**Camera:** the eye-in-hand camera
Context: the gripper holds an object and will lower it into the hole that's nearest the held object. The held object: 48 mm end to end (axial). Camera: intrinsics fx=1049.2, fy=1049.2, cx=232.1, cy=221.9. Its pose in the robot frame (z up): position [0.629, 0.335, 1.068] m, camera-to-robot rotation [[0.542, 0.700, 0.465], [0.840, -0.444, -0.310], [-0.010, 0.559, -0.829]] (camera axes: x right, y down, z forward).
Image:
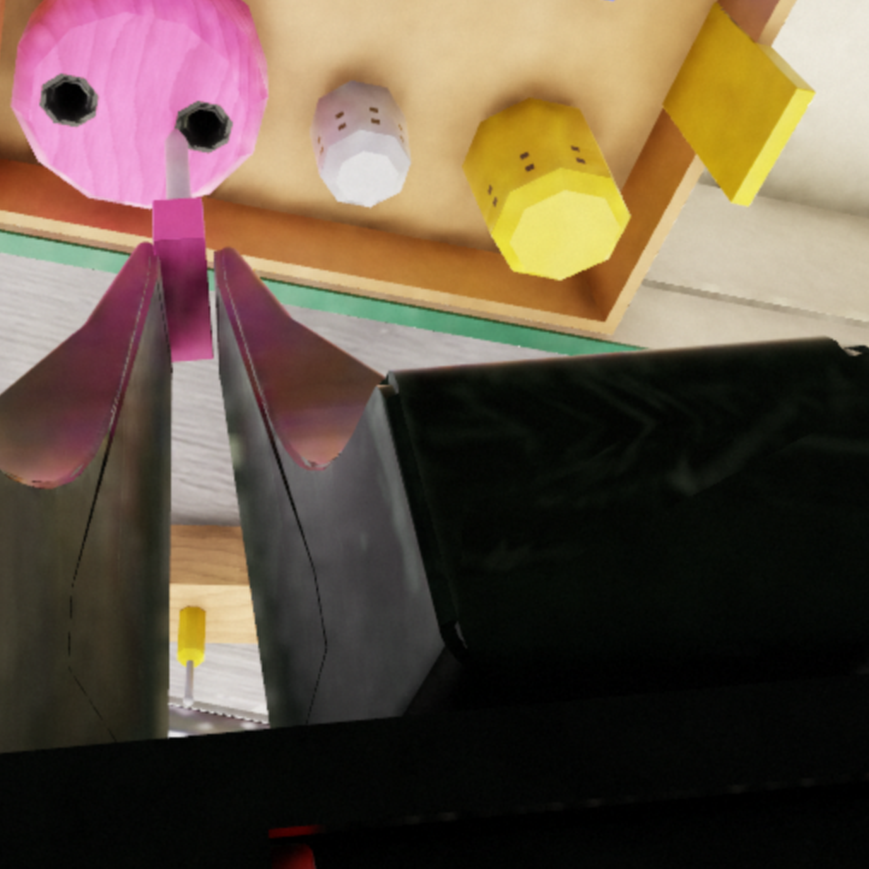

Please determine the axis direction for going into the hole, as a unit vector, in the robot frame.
[0.00, 0.00, -1.00]

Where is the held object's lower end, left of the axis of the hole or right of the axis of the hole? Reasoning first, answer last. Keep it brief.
Leading end at x=175, y=132, hole at x=203, y=127
Gap along the axis ≈ 1.7 mm
Pushed straight in, it lands at x=176, y=127
Its miss has a component of 27.3 px left
Scale that way ≈ 5.64 px/mm
Offset = 27.3 / 5.64 = 4.8 mm
Answer: Left

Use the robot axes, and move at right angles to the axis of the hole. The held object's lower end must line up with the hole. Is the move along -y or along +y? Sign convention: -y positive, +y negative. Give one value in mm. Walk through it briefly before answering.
Move right ≈ 4.8 mm, along [0.63, 0.78, 0.00]
Move farther from the camera ≈ -0.6 mm, along [0.78, -0.63, 0.00]
y: 4.8 × 0.78 + -0.6 × -0.63 = 4.1 mm
Answer: -4.1

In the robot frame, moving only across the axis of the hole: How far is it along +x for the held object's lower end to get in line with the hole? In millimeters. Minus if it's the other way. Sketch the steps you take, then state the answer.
Move right ≈ 4.8 mm, along [0.63, 0.78, 0.00]
Move farther from the camera ≈ -0.6 mm, along [0.78, -0.63, 0.00]
x: 4.8 × 0.63 + -0.6 × 0.78 = 2.6 mm
Answer: 2.6

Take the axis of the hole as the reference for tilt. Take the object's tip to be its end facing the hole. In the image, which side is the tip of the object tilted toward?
Left

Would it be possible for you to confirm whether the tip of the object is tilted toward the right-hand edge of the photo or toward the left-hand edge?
It is tilted toward the left-hand edge.

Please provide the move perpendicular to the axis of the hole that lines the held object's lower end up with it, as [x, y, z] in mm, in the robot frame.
[2.6, 4.1, 0.0]
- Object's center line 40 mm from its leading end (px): x=182, y=268
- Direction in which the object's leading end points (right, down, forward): [-0.07, -0.56, 0.82]
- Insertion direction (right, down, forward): [0.01, -0.56, 0.83]
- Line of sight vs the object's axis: 29 degrees
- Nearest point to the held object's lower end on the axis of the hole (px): x=203, y=132
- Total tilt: 5 degrees
